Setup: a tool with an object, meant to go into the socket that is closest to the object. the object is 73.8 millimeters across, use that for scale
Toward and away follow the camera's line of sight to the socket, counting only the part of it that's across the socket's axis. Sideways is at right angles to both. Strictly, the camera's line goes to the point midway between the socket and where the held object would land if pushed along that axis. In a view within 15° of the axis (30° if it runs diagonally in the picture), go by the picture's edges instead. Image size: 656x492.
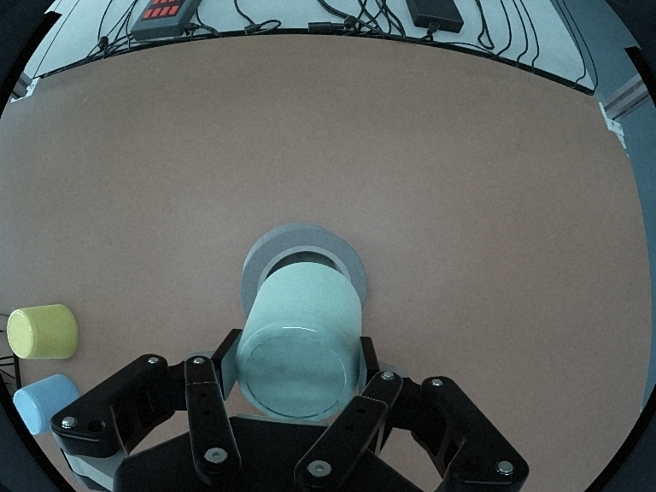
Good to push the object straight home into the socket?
No. Swing the object's rear end 12° right and 5° farther from the camera, pivoting on its leading end. Shift the object 5.0 mm right and 7.6 mm farther from the camera. Then push it straight in.
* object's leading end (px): (307, 314)
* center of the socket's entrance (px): (305, 292)
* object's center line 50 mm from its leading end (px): (300, 348)
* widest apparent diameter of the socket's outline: 84 px
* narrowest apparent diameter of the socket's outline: 79 px
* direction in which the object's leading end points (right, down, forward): [0.01, -0.17, 0.99]
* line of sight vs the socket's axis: 20°
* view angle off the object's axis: 22°
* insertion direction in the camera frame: [-0.21, -0.18, 0.96]
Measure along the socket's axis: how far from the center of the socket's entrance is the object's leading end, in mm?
Can't tell exactly at this size: probably 46 to 75 mm. A closer look would help.
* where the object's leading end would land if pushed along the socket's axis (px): (297, 287)
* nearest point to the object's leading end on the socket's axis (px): (318, 321)
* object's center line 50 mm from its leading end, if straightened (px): (321, 349)
